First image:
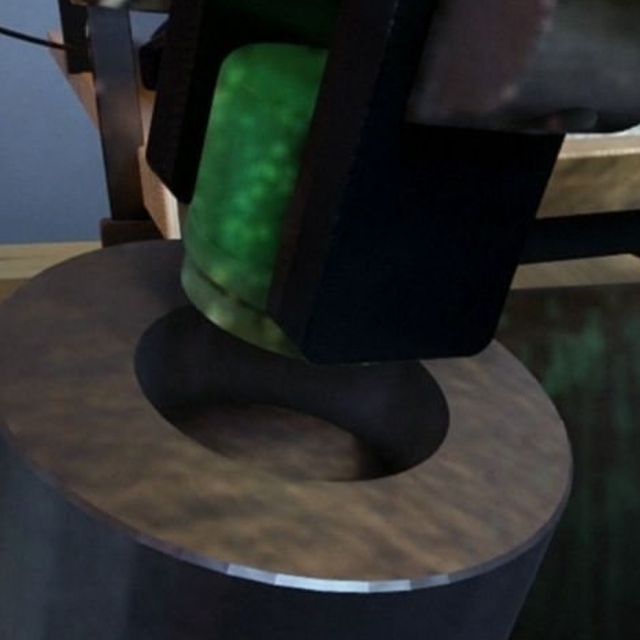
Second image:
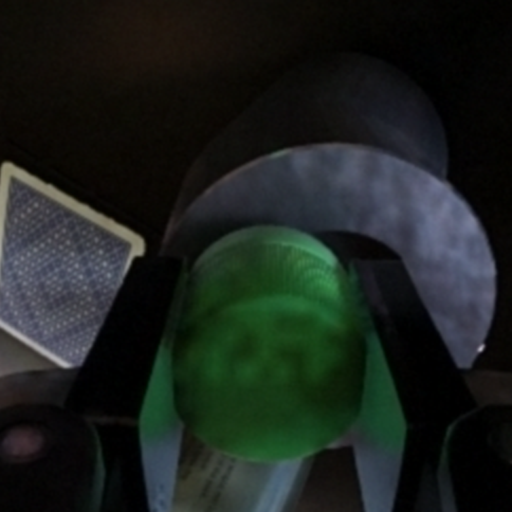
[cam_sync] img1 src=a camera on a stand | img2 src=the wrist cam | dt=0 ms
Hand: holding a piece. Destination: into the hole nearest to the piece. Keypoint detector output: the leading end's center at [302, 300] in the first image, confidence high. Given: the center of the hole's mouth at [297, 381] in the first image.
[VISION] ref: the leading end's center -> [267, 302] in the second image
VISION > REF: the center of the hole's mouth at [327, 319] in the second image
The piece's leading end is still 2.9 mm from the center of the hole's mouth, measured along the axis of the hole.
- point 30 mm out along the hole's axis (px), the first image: [372, 84]
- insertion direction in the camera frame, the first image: [-0.29, 0.79, 0.54]
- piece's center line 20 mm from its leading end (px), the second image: [269, 377]
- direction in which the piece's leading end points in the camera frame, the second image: [0.04, -0.31, 0.95]
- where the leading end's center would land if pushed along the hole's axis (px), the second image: [266, 293]
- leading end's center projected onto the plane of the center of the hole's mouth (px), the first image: [296, 324]
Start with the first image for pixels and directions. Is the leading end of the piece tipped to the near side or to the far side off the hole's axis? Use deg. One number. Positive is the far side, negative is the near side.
-1.4
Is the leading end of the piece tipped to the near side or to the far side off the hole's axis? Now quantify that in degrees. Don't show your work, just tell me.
near side, 1.4°
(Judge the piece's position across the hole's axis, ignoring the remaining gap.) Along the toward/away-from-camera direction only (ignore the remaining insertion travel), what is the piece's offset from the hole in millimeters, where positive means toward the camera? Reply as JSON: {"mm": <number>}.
{"mm": -10.9}
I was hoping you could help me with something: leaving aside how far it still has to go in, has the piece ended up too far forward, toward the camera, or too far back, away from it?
back
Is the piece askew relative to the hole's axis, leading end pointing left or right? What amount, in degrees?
left, 1.0°
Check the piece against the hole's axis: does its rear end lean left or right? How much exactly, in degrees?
right, 1.0°
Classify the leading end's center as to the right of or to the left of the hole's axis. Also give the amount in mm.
left, 1.4 mm
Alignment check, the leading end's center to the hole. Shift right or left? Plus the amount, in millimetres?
right, 1.4 mm
